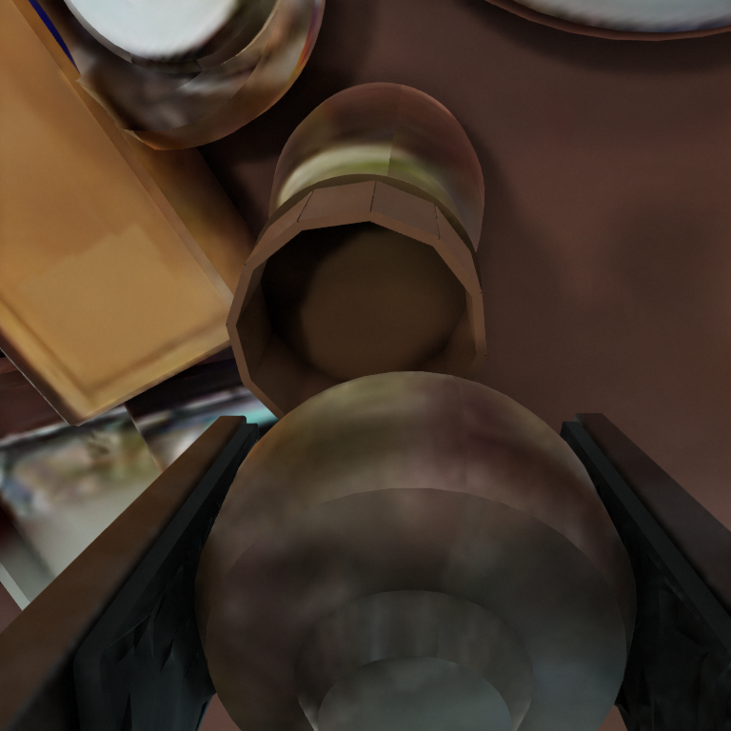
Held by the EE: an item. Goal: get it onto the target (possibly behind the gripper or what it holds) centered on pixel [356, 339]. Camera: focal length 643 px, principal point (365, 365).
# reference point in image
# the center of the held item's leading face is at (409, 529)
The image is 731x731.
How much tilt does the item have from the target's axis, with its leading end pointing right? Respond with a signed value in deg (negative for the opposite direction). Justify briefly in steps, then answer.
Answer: Leading end at (409, 529)
20 mm back along its center line: (412, 666)
If it were straight, that would be at (410, 682)
The difference has a component of 0.5 px right
At about 11.14 px/mm, that's 0.5 / 11.14 = 0.0 mm
Its back end leans asin(0.0 / 20) = 0° that way
So: 0
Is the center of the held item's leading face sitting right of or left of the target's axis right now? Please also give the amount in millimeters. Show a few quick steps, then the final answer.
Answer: Leading end at (409, 529), target at (356, 339)
Gap along the axis ≈ 23.2 mm
Pushed straight on, it lands at (408, 421)
Its miss has a component of 57.4 px right
Scale that way ≈ 6.89 px/mm
Offset = 57.4 / 6.89 = 8.3 mm
So: right, 8.3 mm
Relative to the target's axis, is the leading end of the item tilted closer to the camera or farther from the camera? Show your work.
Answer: If it were straight, the item would be seen about 42° from end-on
It's seen about 37° from end-on
Its back end leans 42 - 37 = 5° closer to the camera, so its leading end points farther from the camera
So: farther
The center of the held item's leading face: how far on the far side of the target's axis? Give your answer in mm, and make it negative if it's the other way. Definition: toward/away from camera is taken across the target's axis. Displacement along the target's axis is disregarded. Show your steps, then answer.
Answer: Leading end at (409, 529), target at (356, 339)
Gap along the axis ≈ 23.2 mm
Pushed straight on, it lands at (408, 421)
Its miss has a component of 77.7 px farther from the camera
Scale that way ≈ 5.98 px/mm
Offset = 77.7 / 5.98 = 13.0 mm
So: 13.0
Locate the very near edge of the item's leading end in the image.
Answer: (423, 368)
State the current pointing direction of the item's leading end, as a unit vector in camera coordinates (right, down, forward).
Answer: [0.05, -0.38, 0.92]
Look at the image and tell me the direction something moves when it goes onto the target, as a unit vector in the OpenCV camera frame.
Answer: [0.06, -0.47, 0.88]
